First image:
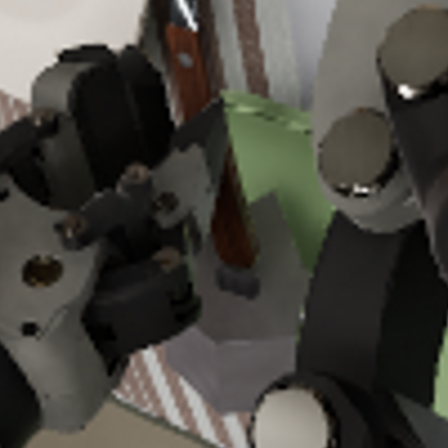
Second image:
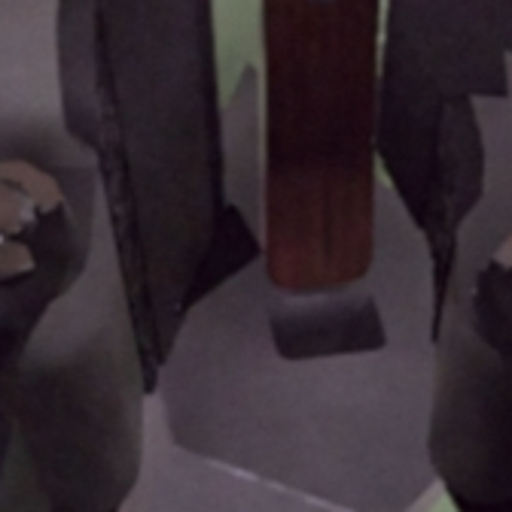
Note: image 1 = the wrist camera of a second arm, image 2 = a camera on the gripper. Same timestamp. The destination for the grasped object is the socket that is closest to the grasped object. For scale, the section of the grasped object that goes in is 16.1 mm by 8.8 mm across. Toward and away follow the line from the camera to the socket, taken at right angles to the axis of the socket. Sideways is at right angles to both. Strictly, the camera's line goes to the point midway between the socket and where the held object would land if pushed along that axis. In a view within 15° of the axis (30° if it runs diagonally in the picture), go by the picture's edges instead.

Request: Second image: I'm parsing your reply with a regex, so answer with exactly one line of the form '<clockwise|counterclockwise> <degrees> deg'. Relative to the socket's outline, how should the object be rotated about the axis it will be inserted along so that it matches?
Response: counterclockwise 7 deg

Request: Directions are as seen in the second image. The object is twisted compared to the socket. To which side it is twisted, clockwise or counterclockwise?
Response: Clockwise

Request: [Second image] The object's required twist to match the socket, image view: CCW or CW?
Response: CCW

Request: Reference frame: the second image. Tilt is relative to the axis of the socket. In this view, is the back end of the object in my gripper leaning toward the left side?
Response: Yes

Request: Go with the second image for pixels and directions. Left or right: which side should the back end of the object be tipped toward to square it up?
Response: Right

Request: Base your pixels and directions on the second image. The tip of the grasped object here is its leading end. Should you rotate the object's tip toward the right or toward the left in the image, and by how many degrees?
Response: Toward the left, 13°

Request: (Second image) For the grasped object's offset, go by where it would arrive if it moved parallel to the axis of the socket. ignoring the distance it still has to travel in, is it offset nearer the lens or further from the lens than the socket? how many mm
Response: further from the lens, 5.7 mm

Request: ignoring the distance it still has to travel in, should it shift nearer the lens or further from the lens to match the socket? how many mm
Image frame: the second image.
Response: nearer the lens, 5.7 mm

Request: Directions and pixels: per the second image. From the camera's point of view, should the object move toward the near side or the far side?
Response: Toward the near side.

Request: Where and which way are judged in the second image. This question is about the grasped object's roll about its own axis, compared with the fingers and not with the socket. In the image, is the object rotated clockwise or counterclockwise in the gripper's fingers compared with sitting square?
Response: counterclockwise

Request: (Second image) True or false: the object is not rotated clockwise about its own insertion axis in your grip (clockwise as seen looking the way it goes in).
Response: True

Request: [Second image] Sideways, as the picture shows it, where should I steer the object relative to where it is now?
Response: Further right
